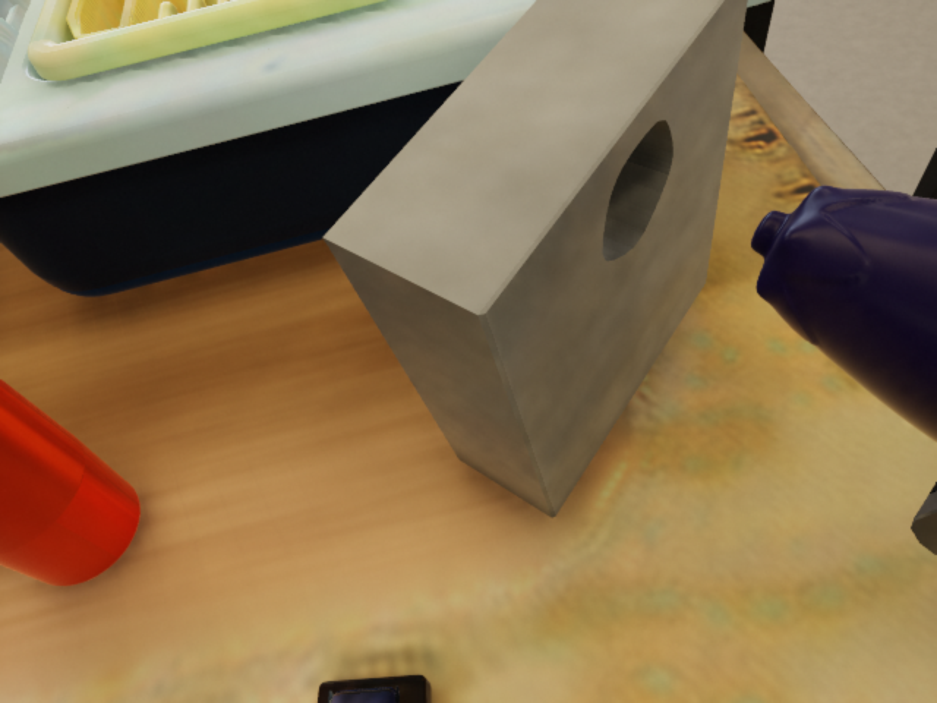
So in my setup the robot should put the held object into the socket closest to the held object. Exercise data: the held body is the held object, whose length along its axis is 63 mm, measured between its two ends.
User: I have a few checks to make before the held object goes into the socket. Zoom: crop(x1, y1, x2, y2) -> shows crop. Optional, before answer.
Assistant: crop(437, 0, 937, 500)
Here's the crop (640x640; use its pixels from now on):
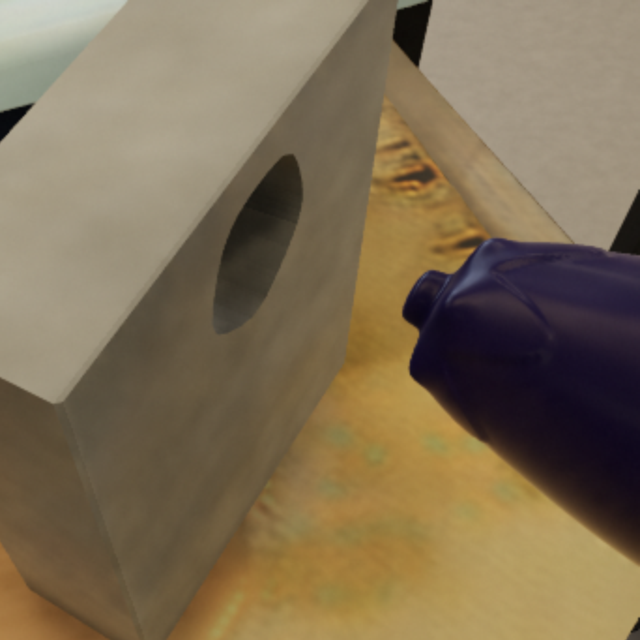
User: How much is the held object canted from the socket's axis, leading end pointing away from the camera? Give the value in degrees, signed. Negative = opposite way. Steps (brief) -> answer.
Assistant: If it were straight, the held object would be seen about 80° from end-on
It's seen about 85° from end-on
Its rear end leans 85 - 80 = 5° away from the camera, so its leading end points toward the camera
Final answer: -5
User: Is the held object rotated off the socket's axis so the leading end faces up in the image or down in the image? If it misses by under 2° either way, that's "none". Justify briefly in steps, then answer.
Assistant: Leading end at (410,291)
20 mm back along its center line: (567,361)
If it were straight, that would be at (575,349)
The difference has a component of 15.0 px down in the image
At about 8.84 px/mm, that's 15.0 / 8.84 = 1.7 mm
Its rear end leans asin(1.7 / 20) = 5° that way, so its leading end points up in the image
Final answer: up
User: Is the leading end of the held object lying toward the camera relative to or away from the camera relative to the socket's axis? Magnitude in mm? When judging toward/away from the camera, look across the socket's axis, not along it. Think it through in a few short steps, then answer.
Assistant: Leading end at (410,291), socket at (259,249)
Gap along the axis ≈ 21.5 mm
Pushed straight in, it lands at (259,238)
Its miss has a component of 3.2 px toward the camera
Scale that way ≈ 2.34 px/mm
Offset = 3.2 / 2.34 = 1.4 mm
Final answer: toward, 1.4 mm
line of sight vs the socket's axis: 71°
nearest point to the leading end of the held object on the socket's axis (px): (407,302)
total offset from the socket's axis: 1.9 mm
